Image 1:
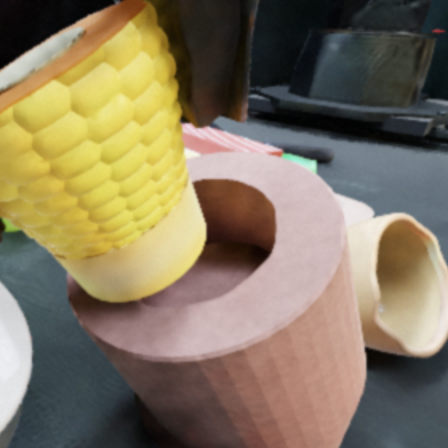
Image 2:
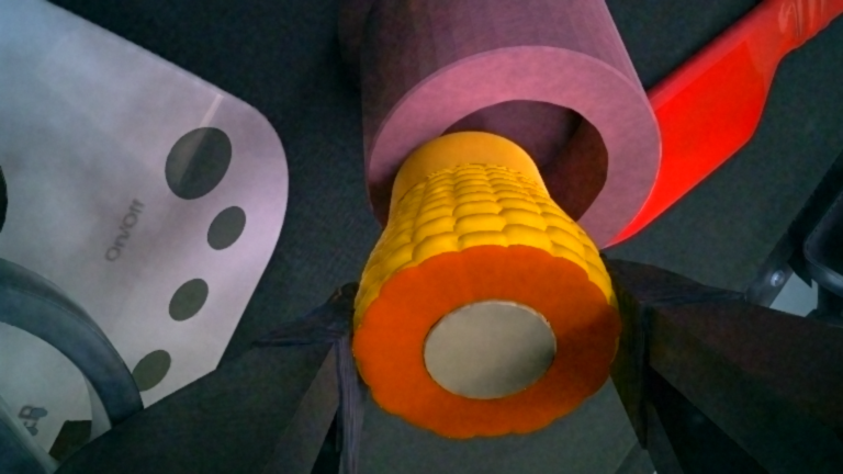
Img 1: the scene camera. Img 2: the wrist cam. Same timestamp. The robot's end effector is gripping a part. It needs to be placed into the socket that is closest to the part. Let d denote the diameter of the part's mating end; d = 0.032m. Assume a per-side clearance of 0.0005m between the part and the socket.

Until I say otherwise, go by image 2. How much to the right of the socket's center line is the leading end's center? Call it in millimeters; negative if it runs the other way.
-8.7
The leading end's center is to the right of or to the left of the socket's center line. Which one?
Left
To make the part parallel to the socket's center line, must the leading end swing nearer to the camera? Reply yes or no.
Yes
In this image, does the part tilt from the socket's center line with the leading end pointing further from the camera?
Yes
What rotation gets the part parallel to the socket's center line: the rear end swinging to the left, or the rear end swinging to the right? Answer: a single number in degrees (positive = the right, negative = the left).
1
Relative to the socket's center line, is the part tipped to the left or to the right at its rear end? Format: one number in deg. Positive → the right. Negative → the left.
-1
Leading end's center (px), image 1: (140, 250)
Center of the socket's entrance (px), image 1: (184, 235)
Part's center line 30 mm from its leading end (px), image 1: (60, 117)
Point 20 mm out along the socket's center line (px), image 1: (146, 154)
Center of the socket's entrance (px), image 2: (514, 177)
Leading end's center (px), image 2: (466, 194)
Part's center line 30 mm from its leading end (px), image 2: (483, 308)
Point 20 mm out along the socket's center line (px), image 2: (532, 256)
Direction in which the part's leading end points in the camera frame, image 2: [-0.04, -0.60, 0.80]
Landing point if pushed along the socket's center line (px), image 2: (465, 186)
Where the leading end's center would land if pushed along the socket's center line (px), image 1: (144, 258)
